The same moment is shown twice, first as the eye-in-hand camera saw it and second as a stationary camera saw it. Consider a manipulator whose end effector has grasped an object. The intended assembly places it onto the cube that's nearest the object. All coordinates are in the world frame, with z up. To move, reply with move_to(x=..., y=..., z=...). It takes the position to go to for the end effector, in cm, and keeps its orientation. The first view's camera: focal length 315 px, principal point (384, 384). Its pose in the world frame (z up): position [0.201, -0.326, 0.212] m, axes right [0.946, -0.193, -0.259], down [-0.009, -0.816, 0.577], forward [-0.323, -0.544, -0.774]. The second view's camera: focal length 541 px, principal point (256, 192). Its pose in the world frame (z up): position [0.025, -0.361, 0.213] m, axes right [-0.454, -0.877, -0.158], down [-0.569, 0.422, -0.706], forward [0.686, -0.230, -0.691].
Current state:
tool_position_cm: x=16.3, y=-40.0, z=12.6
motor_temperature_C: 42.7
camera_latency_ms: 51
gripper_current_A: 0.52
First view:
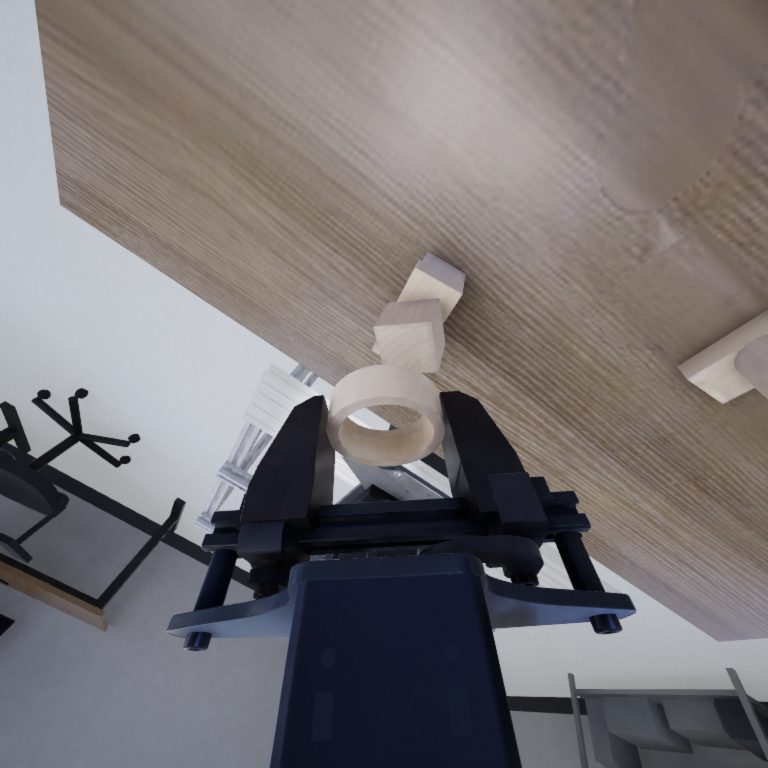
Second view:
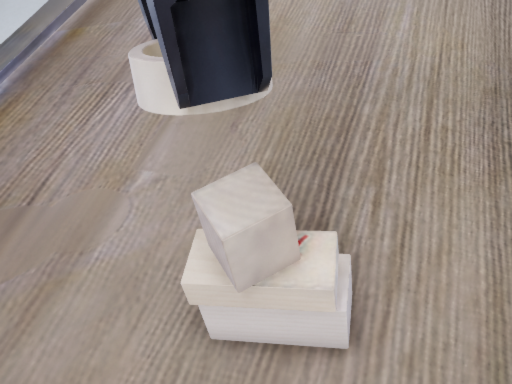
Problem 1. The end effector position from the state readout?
x=16.3, y=-40.0, z=12.6

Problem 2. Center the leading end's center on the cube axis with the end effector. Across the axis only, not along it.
move_to(x=16.1, y=-40.2, z=12.6)
